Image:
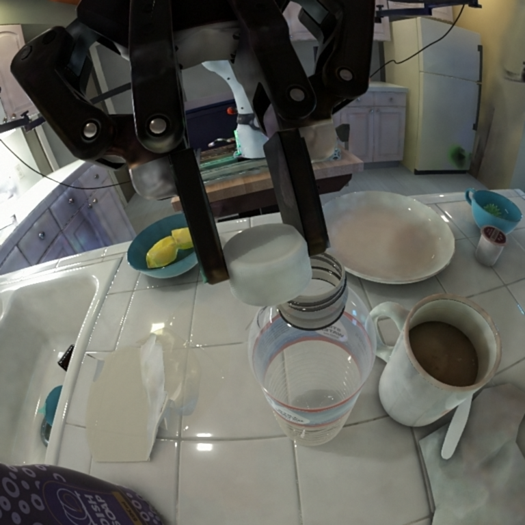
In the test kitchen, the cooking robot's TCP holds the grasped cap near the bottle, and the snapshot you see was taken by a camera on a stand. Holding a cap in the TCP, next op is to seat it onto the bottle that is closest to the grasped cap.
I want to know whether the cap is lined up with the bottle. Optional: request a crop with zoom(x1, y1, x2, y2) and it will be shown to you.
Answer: zoom(100, 170, 370, 440)
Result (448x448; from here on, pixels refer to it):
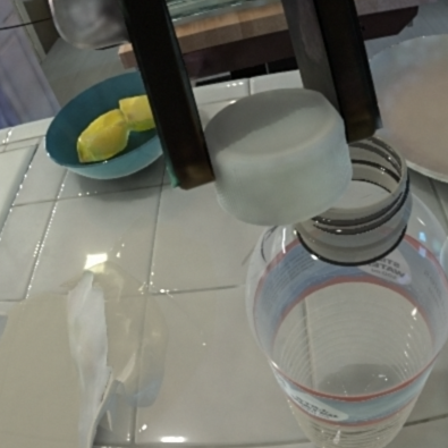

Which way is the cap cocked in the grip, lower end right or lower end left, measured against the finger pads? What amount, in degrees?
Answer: Right, 0.6°

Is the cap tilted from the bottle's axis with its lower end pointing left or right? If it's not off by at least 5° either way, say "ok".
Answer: ok

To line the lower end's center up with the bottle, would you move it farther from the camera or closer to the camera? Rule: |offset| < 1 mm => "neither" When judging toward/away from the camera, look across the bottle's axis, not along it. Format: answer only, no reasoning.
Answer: Farther

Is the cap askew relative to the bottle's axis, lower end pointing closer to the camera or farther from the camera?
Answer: Closer

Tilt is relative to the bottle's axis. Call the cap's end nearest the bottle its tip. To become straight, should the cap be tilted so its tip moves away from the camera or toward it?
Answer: It should be tilted so its tip moves away from the camera.

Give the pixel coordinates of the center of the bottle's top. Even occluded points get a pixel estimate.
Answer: (348, 166)

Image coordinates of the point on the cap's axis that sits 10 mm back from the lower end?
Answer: (273, 133)

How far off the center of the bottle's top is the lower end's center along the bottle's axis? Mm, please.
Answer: 4.9 mm

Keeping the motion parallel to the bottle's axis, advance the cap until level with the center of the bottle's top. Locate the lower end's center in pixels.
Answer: (286, 195)

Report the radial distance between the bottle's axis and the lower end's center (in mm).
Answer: 14.3 mm

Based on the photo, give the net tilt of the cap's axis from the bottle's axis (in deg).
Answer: 7.8°
